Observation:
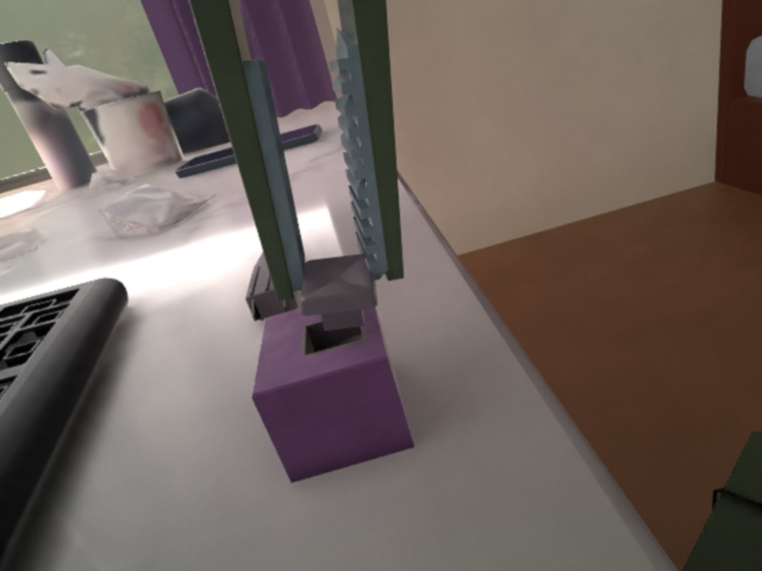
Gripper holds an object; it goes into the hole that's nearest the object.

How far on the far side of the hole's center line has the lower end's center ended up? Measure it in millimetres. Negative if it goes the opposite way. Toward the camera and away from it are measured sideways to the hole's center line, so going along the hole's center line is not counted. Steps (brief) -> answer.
Lower end at (344, 316), hole at (332, 332)
Gap along the axis ≈ 5.5 mm
Pushed straight in, it lands at (350, 336)
Its miss has a component of 10.0 px towards the camera
Scale that way ≈ 2.1 px/mm
Offset = 10.0 / 2.1 = 4.8 mm
Answer: -4.8

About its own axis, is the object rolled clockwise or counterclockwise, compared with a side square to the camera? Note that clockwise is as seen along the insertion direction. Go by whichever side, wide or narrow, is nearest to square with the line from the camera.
Clockwise

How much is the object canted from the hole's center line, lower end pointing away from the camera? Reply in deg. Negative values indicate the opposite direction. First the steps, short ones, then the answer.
If it were straight, the object would be seen about 62° from end-on
It's seen about 54° from end-on
Its upper end leans 62 - 54 = 8° towards the camera, so its lower end points away from the camera
Answer: +8

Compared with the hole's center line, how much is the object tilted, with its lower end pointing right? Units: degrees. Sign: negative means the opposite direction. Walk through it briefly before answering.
Lower end at (344, 316)
10 mm back along its center line: (337, 279)
If it were straight, that would be at (331, 277)
The difference has a component of 5.3 px right
At about 4.64 px/mm, that's 5.3 / 4.64 = 1.1 mm
Its upper end leans asin(1.1 / 10) = 6° that way, so its lower end points left
Answer: -6

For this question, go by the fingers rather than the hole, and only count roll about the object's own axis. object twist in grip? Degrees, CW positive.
+7°

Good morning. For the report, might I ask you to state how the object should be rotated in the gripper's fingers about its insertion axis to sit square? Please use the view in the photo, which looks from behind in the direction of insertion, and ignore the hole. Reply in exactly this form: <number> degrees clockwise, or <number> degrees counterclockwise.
7 degrees counterclockwise
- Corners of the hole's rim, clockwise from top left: (305, 326), (357, 311), (362, 338), (305, 355)
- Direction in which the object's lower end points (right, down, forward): [0.10, 0.83, 0.55]
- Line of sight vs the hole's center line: 61°
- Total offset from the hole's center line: 6.0 mm
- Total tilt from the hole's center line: 11°
